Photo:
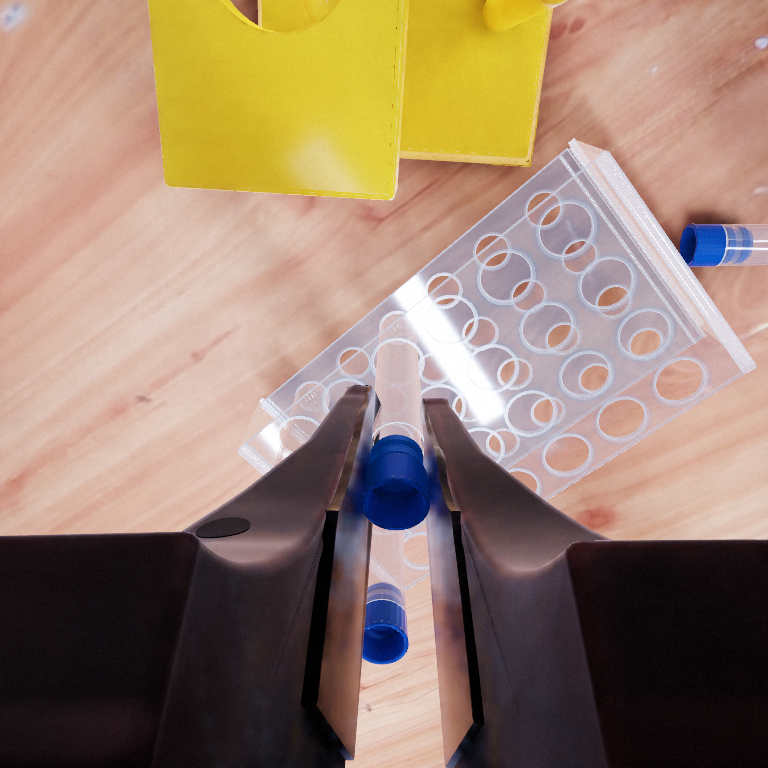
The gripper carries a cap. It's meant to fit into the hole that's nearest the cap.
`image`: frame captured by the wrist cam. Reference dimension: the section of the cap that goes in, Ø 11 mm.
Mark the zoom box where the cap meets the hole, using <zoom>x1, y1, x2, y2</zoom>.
<zoom>330, 390, 460, 520</zoom>
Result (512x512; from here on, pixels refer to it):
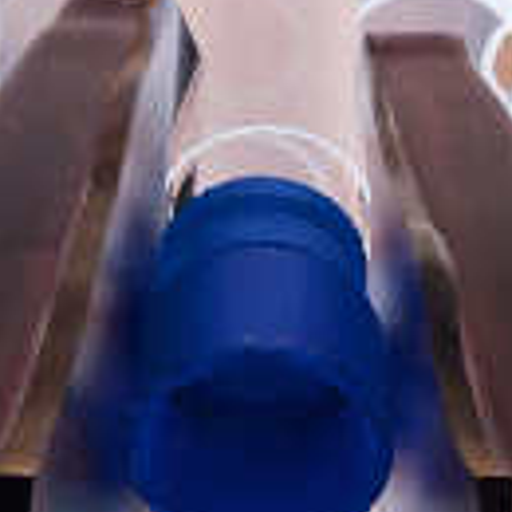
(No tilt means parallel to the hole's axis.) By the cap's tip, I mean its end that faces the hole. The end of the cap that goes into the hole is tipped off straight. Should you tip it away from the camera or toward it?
away
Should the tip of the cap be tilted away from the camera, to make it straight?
Yes
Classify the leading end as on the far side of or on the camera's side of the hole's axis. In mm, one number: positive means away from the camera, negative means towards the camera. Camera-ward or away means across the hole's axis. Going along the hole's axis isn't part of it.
-0.6
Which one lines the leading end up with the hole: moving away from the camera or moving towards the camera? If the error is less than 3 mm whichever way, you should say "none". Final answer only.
none
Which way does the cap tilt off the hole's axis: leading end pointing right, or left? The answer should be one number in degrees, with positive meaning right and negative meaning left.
0
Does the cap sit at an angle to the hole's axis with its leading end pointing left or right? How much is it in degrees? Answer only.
0 degrees
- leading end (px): (262,245)
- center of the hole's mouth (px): (265,222)
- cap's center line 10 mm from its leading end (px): (260,365)
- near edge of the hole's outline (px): (266,131)
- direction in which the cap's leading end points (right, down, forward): [0.03, -0.50, 0.86]
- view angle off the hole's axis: 31 degrees
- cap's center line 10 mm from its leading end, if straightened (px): (260,352)
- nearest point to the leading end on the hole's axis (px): (264,255)
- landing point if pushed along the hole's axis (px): (262,213)
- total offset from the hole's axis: 0.6 mm
